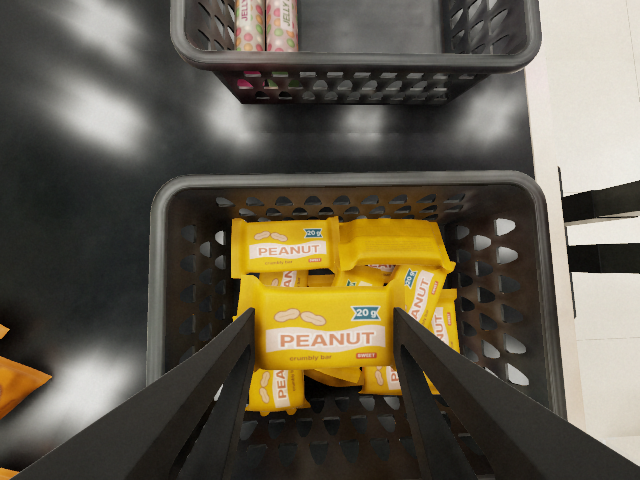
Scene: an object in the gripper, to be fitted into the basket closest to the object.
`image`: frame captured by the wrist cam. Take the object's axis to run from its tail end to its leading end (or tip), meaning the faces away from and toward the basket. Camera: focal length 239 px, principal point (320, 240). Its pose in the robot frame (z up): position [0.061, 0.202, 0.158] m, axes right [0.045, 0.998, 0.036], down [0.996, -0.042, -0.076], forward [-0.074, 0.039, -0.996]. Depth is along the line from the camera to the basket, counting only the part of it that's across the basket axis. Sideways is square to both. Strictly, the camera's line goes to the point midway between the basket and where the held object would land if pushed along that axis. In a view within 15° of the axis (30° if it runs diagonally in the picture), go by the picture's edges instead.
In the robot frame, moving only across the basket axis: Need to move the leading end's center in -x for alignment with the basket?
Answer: no

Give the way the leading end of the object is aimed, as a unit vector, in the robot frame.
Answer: [-0.12, -0.01, -0.99]

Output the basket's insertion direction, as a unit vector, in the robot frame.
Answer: [0.00, 0.00, -1.00]

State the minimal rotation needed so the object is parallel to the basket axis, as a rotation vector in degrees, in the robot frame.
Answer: [0, -7, 0]

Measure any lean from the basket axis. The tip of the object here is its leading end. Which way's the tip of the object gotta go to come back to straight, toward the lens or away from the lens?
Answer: Away

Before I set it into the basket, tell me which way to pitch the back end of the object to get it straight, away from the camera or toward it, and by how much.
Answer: Toward the camera by 6°

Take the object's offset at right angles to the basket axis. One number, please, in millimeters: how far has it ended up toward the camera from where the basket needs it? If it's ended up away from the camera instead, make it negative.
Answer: +11.8 mm

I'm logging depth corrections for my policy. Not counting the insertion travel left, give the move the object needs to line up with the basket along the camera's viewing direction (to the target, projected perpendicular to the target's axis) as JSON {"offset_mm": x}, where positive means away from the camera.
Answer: {"offset_mm": 11.8}
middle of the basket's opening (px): (359, 329)
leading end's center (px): (323, 321)
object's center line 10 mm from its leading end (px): (325, 330)
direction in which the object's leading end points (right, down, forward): [-0.05, -0.04, 1.00]
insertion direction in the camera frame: [-0.04, 0.08, 1.00]
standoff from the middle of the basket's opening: 3.7 mm
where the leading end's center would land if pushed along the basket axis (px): (323, 319)
